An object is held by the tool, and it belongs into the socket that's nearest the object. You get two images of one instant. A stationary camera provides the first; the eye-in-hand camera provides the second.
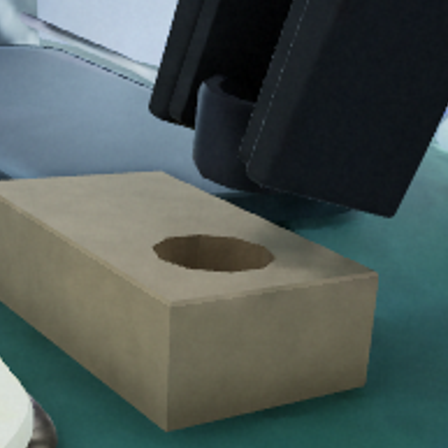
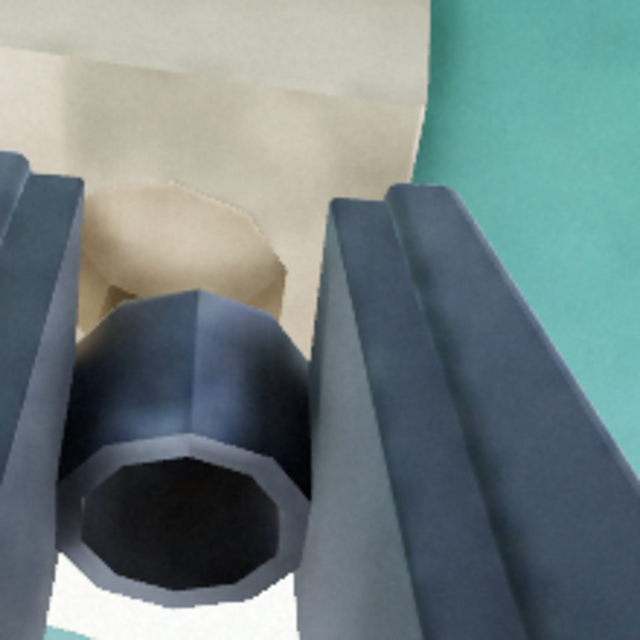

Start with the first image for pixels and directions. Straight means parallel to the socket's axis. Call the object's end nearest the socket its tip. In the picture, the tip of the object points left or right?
left
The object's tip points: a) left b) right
a
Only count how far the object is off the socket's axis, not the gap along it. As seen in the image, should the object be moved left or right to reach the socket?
Left
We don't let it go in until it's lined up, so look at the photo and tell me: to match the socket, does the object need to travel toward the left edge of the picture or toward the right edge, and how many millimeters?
Toward the left edge, 4.2 mm
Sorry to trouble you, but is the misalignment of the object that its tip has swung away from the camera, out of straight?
Yes
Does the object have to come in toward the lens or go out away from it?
out
